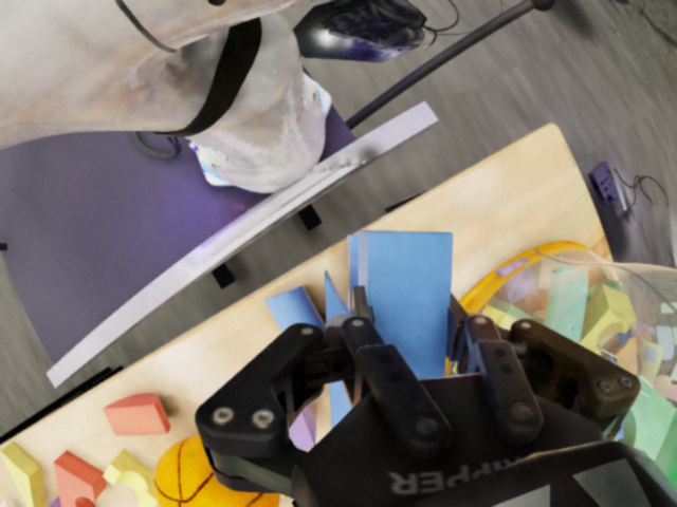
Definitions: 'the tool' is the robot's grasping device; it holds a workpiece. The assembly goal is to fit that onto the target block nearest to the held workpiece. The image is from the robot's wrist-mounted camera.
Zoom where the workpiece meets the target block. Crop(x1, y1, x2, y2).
crop(260, 190, 470, 400)
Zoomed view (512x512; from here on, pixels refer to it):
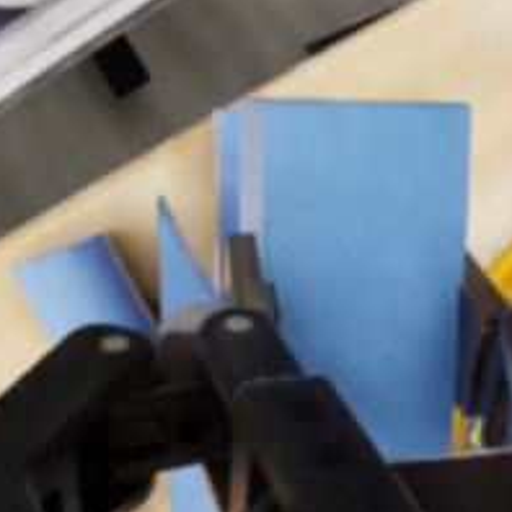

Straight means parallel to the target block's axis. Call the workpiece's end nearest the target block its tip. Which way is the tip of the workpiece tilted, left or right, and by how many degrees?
Right, 2 degrees

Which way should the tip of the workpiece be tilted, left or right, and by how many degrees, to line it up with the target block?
Left, 2 degrees

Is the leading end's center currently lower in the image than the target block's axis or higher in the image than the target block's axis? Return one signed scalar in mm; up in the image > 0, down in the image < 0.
+3

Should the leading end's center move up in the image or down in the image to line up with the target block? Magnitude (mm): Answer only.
down, 3 mm

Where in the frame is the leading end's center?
[308, 240]

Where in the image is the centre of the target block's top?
[272, 216]

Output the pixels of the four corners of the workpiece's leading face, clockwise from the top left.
[240, 97], [379, 99], [370, 373], [237, 375]

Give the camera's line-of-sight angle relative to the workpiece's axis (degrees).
13 degrees

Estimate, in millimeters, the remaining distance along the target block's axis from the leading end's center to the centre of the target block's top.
Unclear when looking along the axis: about 66 to 96 mm. A side view would settle it.

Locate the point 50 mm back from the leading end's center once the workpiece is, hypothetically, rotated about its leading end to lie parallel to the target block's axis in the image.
[350, 280]

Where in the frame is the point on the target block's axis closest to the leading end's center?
[307, 251]

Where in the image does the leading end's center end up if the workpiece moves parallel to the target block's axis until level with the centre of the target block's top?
[273, 207]
